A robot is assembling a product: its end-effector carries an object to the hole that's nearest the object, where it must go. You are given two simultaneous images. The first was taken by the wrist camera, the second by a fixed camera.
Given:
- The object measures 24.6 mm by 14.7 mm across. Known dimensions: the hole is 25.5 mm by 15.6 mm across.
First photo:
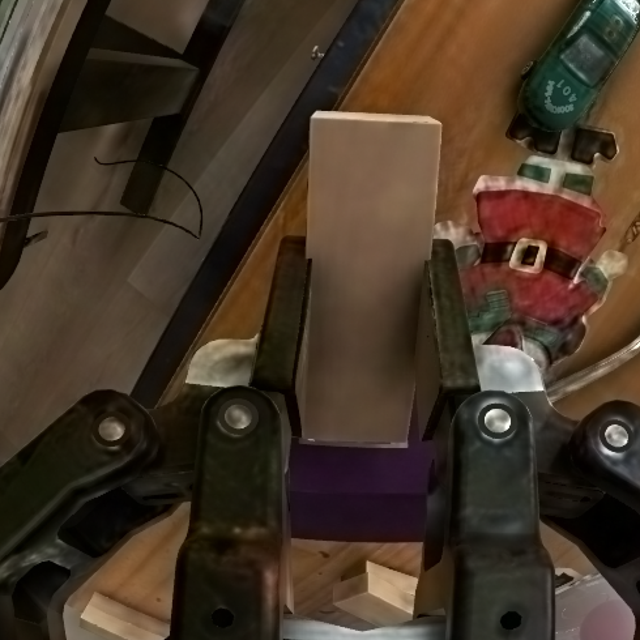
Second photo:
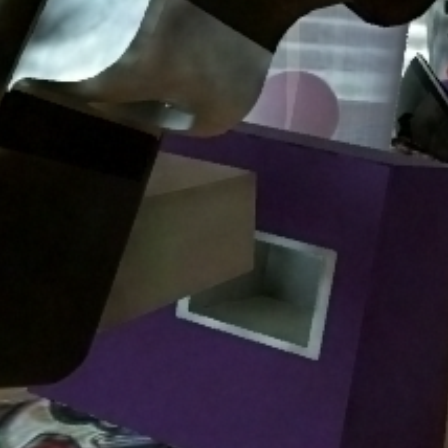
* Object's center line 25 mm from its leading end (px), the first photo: (360, 340)
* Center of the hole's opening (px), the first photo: (354, 422)
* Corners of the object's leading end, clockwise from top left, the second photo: (125, 143), (257, 171), (254, 270), (125, 236)
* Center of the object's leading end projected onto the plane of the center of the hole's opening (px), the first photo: (351, 461)
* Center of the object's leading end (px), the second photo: (188, 205)
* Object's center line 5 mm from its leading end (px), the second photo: (160, 212)
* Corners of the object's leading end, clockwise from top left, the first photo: (306, 402), (401, 406), (407, 442), (301, 439)
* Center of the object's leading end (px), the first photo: (354, 422)
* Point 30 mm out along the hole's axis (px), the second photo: (97, 314)
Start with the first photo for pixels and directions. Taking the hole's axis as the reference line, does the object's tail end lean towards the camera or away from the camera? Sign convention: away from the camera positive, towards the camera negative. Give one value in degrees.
11
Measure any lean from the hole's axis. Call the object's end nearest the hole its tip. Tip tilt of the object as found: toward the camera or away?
As found, the tip is tilted 11° toward the camera.
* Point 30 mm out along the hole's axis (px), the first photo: (359, 350)
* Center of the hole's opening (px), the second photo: (253, 284)
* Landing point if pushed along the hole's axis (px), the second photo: (270, 202)
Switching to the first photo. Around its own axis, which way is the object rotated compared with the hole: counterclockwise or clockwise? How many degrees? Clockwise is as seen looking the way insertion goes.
Counterclockwise, 1°
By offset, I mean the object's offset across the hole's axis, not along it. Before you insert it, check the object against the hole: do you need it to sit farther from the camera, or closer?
Farther
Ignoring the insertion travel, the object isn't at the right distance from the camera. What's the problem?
It's too close to the camera.
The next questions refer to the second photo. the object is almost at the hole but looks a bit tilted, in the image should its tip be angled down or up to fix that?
its tip should be angled down.
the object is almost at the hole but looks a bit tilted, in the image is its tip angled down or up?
its tip is angled up.
